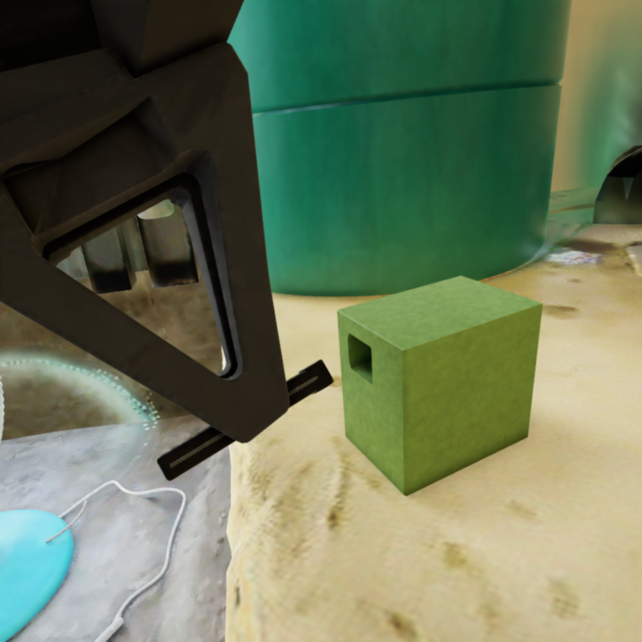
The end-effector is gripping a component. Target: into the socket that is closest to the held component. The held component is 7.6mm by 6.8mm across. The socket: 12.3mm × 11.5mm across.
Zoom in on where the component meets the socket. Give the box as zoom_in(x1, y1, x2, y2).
zoom_in(260, 270, 420, 430)
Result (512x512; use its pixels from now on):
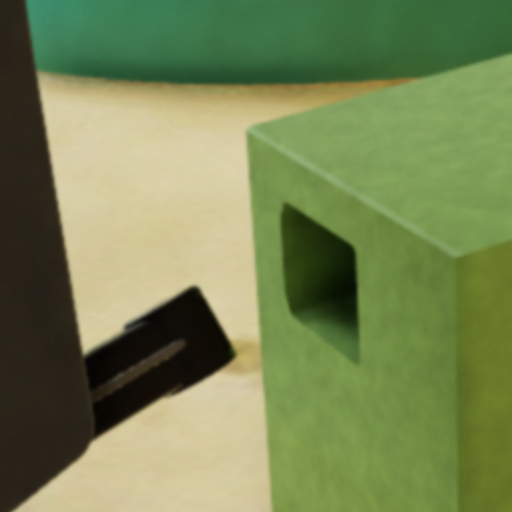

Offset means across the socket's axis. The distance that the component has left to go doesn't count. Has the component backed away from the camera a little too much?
No

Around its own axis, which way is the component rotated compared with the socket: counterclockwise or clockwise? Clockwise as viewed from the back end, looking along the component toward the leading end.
Counterclockwise

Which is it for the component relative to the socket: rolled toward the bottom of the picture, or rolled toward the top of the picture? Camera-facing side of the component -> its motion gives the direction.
Up

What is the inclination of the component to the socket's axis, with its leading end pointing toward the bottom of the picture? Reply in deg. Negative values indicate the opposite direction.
-12

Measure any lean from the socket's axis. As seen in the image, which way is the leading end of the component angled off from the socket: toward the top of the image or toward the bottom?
top
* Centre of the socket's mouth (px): (318, 280)
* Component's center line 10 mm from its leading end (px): (112, 381)
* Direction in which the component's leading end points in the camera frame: [0.81, -0.45, 0.38]
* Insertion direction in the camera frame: [0.88, -0.25, 0.40]
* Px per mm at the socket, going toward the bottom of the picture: 11.5
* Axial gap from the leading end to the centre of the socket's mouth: 12 mm
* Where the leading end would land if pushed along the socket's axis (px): (335, 279)
